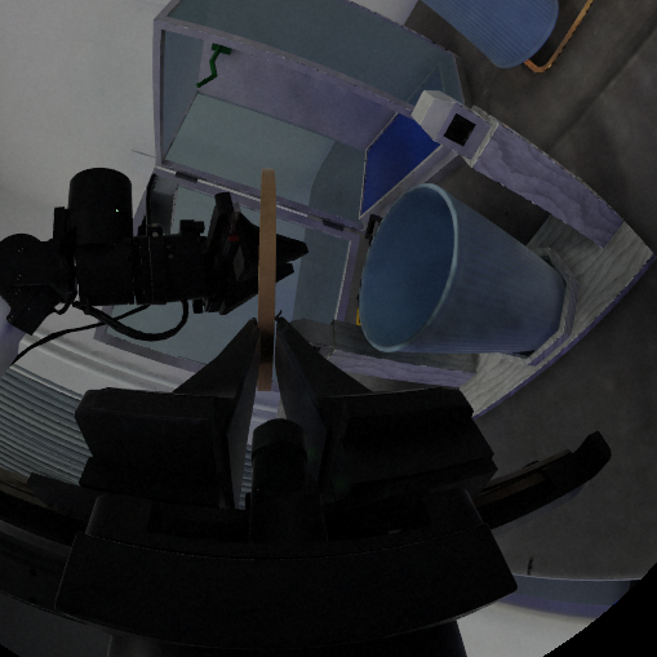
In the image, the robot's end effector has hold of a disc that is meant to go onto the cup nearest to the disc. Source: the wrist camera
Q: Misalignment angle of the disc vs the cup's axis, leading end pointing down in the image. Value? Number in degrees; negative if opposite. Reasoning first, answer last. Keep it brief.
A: Leading end at (270, 279)
10 mm back along its center line: (250, 279)
If it were straight, that would be at (251, 274)
The difference has a component of 5.3 px down in the image
At about 1.96 px/mm, that's 5.3 / 1.96 = 2.7 mm
Its back end leans asin(2.7 / 10) = 16° that way, so its leading end points up in the image
Answer: -16

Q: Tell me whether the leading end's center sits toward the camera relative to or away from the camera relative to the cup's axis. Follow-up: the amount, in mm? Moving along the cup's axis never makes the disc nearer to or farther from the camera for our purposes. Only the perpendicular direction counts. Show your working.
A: Leading end at (270, 279), cup at (399, 264)
Gap along the axis ≈ 51.6 mm
Pushed straight on, it lands at (359, 304)
Its miss has a component of 26.9 px away from the camera
Scale that way ≈ 0.89 px/mm
Offset = 26.9 / 0.89 = 30.2 mm
Answer: 30.2 mm away

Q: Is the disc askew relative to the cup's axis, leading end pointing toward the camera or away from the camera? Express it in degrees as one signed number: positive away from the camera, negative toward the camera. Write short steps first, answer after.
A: If it were straight, the disc would be seen about 80° from end-on
It's seen about 88° from end-on
Its back end leans 88 - 80 = 8° away from the camera, so its leading end points toward the camera
Answer: -8

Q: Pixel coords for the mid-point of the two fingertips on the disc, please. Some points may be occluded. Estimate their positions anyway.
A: (266, 329)

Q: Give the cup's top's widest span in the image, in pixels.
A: 176

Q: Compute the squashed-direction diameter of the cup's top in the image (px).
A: 88
